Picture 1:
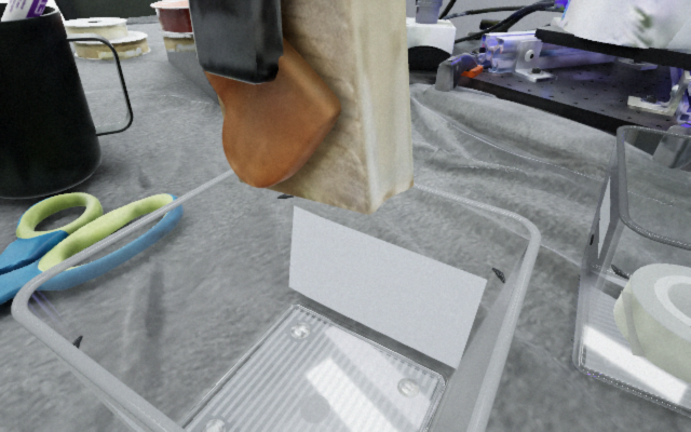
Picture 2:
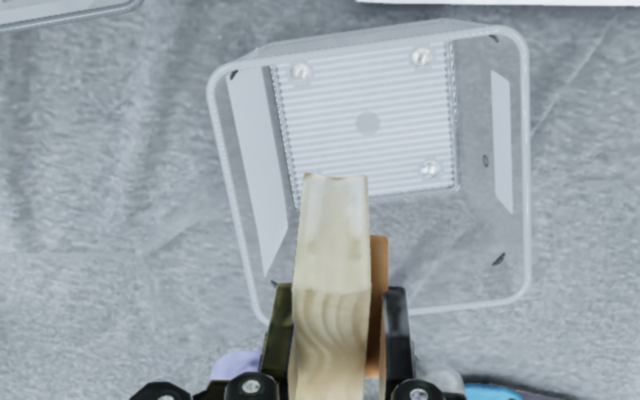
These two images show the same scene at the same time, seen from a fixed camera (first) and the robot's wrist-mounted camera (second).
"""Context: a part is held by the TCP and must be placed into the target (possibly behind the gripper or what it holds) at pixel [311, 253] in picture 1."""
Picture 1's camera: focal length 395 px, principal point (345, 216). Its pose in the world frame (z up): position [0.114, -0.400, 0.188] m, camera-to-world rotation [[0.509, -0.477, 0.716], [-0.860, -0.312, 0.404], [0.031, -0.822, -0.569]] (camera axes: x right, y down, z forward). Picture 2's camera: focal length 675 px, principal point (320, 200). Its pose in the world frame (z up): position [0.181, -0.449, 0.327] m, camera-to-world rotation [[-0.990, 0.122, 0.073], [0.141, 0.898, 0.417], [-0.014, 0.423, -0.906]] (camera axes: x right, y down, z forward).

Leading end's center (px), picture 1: (319, 184)
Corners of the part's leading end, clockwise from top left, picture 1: (238, 183), (285, 163), (415, 186), (370, 216)
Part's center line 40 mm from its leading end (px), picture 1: (296, 29)
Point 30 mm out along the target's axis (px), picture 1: (309, 147)
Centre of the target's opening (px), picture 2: (378, 193)
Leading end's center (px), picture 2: (333, 235)
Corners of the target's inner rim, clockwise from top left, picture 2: (208, 73), (521, 30), (525, 297), (263, 326)
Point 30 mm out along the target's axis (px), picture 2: (385, 236)
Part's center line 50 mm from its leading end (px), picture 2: (328, 355)
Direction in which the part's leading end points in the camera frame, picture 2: [0.04, -0.60, 0.80]
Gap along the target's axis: 10.0 mm
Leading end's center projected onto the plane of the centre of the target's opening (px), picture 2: (333, 221)
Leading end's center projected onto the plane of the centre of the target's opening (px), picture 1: (320, 214)
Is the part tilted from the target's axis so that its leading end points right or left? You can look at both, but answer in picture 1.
Right
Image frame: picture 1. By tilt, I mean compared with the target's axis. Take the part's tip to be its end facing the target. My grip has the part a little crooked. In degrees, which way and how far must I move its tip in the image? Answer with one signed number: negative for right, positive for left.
8°
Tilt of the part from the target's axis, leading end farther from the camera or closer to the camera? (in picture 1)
Closer
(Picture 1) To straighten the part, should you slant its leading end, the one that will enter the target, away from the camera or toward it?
away
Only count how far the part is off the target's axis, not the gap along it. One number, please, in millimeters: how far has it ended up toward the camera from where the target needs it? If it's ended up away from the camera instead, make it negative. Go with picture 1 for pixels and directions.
-18.2 mm
